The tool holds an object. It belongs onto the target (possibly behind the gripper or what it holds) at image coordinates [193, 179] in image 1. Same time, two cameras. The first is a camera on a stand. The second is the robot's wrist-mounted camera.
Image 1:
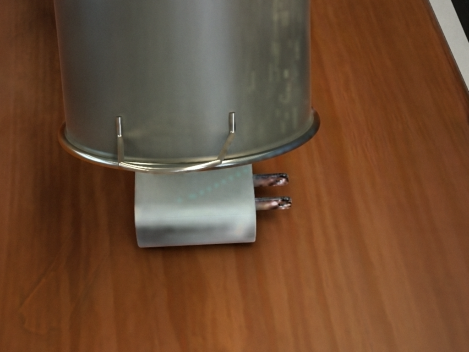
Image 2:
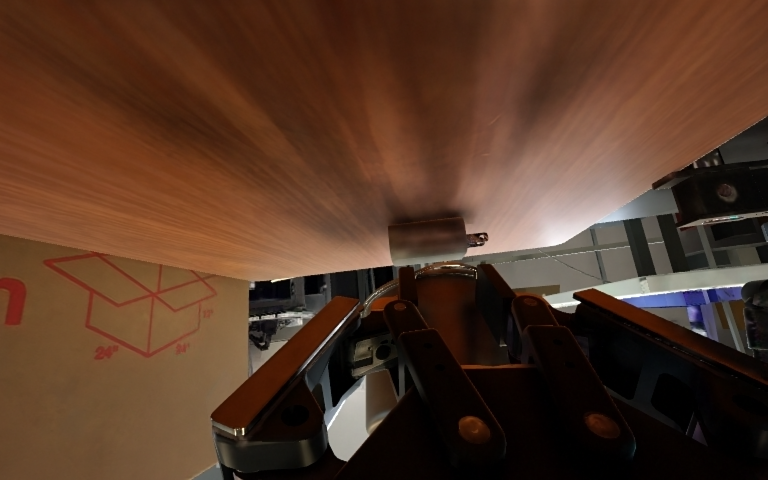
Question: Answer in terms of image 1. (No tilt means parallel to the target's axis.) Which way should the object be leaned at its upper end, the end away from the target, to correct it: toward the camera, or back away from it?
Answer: Toward the camera
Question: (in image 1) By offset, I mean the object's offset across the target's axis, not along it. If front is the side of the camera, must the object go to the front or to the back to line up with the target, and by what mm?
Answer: To the back, 4.6 mm.
